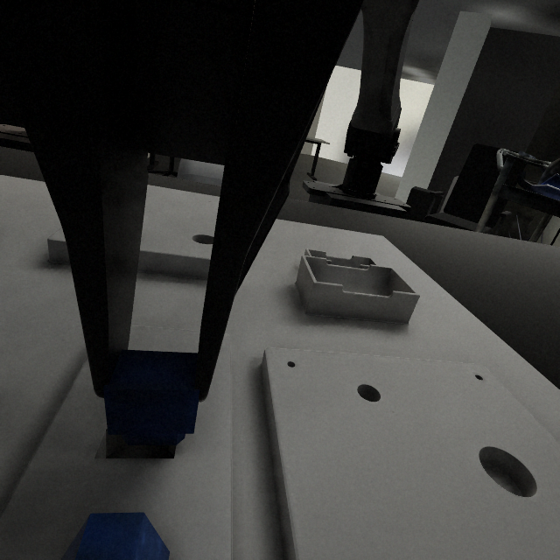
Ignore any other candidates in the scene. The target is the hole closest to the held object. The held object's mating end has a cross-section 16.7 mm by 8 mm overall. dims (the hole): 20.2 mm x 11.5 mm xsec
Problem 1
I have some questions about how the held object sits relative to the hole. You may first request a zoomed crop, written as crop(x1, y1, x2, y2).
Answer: crop(60, 300, 260, 500)
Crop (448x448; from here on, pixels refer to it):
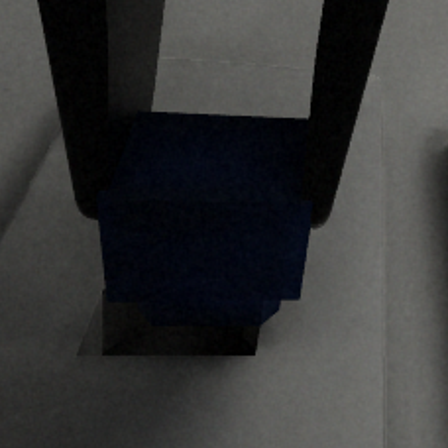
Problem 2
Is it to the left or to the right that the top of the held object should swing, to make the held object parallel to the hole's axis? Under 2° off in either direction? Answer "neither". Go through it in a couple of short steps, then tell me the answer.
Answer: Bottom at (212, 296)
20 mm back along its center line: (215, 190)
If it were straight, that would be at (219, 175)
The difference has a component of 3.8 px to the left
At about 9.47 px/mm, that's 3.8 / 9.47 = 0.4 mm
Its top leans asin(0.4 / 20) = 1° that way, so its bottom points to the right
So: neither
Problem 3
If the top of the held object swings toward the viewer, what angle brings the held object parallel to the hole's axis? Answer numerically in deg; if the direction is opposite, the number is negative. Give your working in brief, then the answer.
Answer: If it were straight, the held object would be seen about 39° from end-on
It's seen about 32° from end-on
Its top leans 39 - 32 = 7° toward the viewer, so its bottom points away from the viewer
So: -7
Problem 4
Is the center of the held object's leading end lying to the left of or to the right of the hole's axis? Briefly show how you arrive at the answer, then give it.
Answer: Bottom at (212, 296), hole at (179, 313)
Gap along the axis ≈ 3.3 mm
Pushed straight in, it lands at (211, 314)
Its miss has a component of 32.7 px to the right
Scale that way ≈ 8.54 px/mm
Offset = 32.7 / 8.54 = 3.8 mm
So: right
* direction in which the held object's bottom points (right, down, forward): [-0.21, 0.82, 0.53]
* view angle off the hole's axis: 38°
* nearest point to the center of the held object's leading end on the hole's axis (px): (179, 295)
